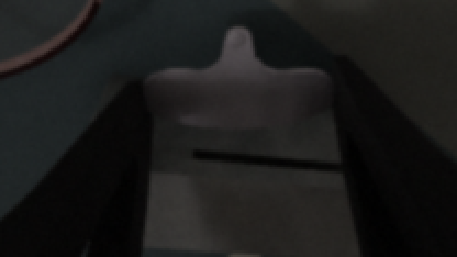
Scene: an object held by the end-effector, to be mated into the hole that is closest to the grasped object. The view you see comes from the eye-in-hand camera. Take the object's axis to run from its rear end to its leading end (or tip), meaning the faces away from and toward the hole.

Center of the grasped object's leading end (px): (237, 127)
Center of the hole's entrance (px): (274, 161)
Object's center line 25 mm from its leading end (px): (238, 37)
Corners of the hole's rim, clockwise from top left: (193, 149), (351, 164), (354, 173), (192, 158)
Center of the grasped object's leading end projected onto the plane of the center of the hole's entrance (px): (225, 185)
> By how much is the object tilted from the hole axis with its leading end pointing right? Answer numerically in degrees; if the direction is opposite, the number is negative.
+8
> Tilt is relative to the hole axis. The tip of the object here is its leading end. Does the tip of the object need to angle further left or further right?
Further left
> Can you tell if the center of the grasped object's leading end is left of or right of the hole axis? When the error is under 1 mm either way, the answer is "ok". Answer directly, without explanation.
Left
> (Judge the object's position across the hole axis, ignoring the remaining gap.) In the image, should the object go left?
No
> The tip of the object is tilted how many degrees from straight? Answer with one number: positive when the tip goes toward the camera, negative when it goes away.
-2°
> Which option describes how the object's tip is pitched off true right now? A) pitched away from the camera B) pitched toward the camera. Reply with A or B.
A
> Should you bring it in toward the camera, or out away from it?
Out away from it
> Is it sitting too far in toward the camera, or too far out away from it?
Too far in toward the camera
